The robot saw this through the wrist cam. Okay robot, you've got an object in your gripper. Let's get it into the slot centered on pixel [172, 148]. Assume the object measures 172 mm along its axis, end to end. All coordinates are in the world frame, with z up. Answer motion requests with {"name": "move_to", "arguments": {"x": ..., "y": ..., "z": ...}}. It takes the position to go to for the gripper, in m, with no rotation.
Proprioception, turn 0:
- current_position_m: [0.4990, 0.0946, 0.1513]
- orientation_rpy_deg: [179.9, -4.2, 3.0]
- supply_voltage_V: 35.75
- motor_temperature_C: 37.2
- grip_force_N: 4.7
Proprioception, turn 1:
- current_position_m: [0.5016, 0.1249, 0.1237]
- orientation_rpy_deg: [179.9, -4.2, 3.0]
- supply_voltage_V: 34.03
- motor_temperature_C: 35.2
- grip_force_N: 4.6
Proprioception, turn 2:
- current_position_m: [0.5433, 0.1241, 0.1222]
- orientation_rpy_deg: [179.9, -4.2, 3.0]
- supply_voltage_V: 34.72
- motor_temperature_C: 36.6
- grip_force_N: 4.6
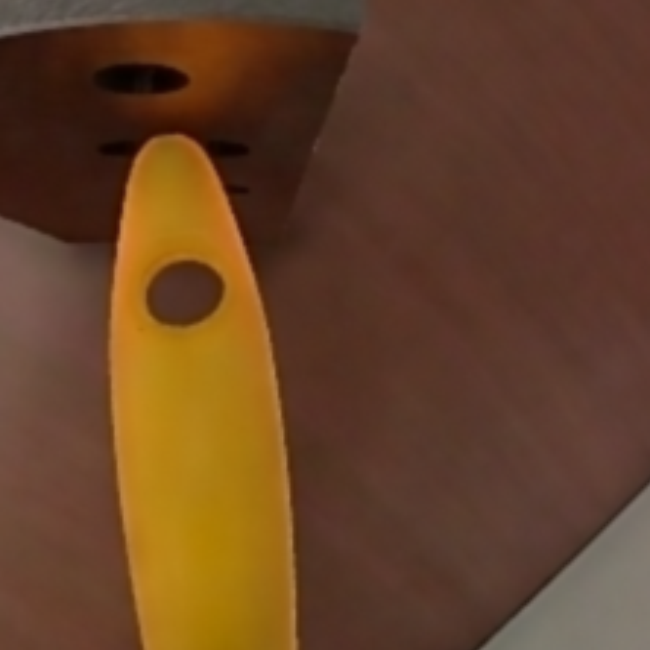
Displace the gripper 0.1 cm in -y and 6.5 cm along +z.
{"name": "move_to", "arguments": {"x": 0.5433, "y": 0.1231, "z": 0.1872}}
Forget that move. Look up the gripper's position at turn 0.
[0.4990, 0.0946, 0.1513]
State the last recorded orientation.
[179.9, -4.2, 3.0]
